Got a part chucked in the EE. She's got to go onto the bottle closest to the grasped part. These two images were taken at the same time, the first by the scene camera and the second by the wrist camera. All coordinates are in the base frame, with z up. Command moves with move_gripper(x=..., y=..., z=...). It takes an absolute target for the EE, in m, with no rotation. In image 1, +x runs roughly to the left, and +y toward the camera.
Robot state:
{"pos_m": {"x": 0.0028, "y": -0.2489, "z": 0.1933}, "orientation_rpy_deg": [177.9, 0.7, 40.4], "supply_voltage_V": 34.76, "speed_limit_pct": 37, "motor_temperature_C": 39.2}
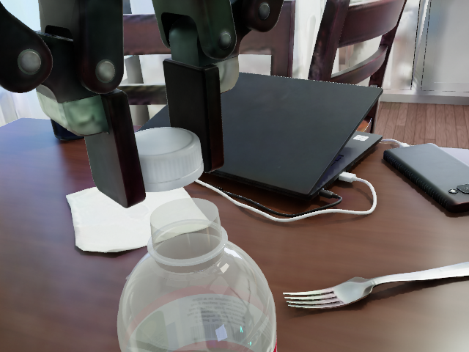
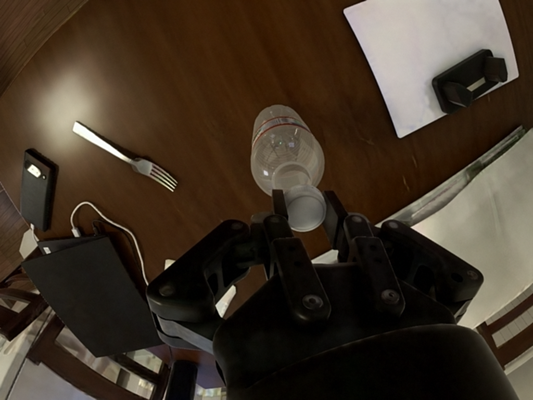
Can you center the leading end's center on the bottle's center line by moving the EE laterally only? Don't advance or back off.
move_gripper(x=-0.0030, y=-0.2481, z=0.1933)
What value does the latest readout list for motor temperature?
39.2 C
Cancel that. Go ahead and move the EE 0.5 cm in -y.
move_gripper(x=0.0028, y=-0.2539, z=0.1933)
